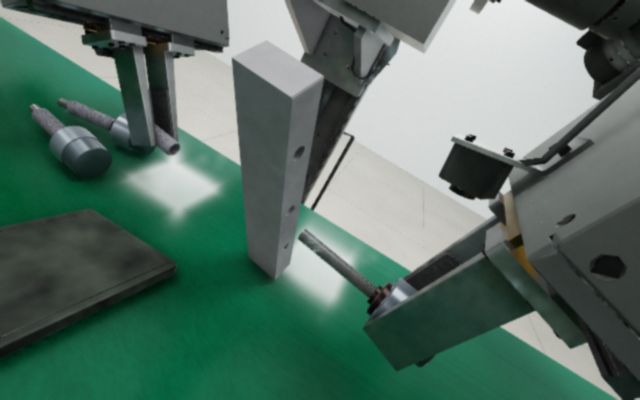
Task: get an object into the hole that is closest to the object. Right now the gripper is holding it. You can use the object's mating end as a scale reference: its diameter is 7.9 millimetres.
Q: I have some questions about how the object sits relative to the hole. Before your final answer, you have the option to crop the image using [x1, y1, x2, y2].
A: [250, 180, 350, 280]
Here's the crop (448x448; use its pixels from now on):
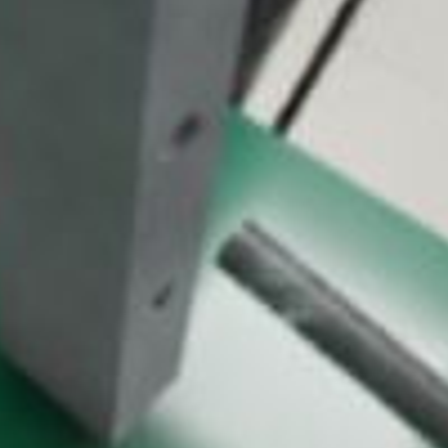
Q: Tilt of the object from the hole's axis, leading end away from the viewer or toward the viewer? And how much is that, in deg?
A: 1° away
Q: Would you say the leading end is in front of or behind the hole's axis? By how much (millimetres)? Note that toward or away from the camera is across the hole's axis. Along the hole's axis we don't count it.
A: 1 mm in front
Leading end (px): (233, 242)
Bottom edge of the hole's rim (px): (162, 161)
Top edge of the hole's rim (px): (203, 111)
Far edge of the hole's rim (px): (190, 142)
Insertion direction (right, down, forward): [-0.77, -0.58, 0.25]
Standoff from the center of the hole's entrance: 15 mm
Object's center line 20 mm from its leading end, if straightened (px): (351, 337)
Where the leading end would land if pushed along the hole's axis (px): (149, 175)
